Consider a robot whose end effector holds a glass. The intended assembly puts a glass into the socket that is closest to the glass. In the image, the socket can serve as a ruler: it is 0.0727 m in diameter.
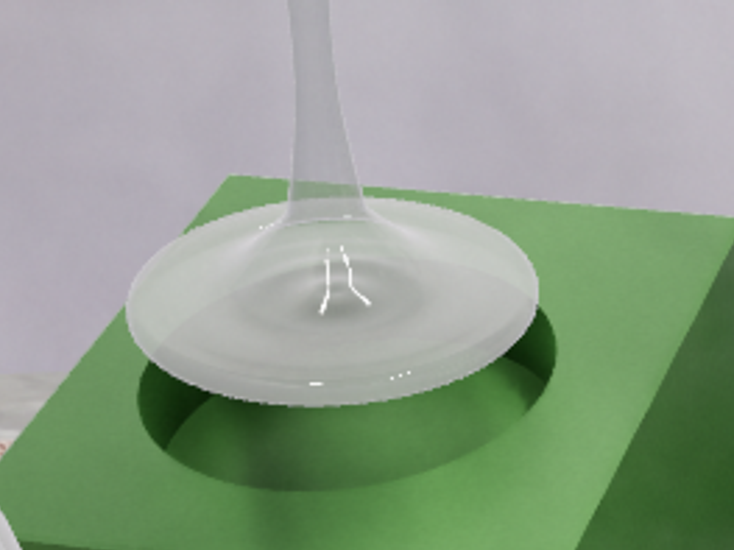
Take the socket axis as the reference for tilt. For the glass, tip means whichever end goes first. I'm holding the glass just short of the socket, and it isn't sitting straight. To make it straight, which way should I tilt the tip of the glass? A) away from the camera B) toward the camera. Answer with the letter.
A
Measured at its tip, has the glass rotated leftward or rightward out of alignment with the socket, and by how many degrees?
Leftward, 5.0°
